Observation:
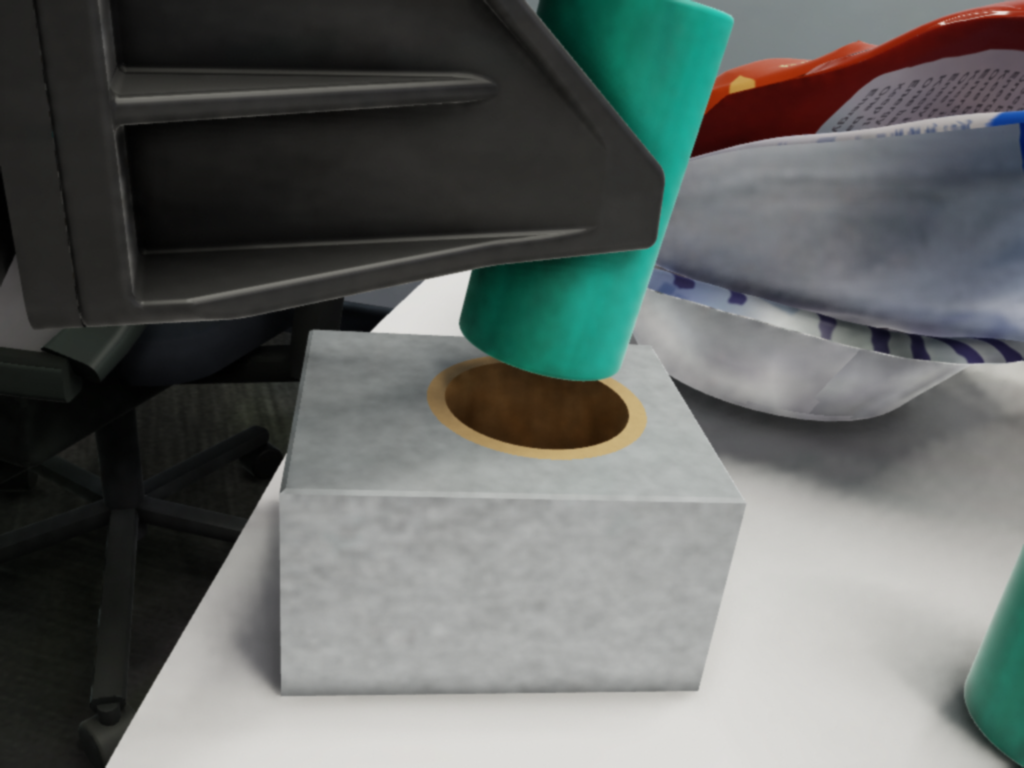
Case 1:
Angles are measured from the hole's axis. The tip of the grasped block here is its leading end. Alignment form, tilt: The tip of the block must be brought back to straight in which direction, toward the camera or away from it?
The tip must be brought back 5° away from the camera.

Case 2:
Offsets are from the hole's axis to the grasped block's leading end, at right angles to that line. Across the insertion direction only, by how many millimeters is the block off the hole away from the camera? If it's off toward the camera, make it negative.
+3.5 mm

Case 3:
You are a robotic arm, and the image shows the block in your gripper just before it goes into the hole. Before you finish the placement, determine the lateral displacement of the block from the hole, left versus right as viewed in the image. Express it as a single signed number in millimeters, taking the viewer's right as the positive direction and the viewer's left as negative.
-0.9 mm

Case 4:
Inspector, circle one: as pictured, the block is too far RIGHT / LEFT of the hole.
Left

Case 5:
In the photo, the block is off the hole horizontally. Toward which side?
The left side

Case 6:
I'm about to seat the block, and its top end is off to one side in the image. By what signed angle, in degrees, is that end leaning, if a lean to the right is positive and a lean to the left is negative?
8°

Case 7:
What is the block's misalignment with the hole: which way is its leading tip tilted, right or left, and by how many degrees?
Left, 8 degrees
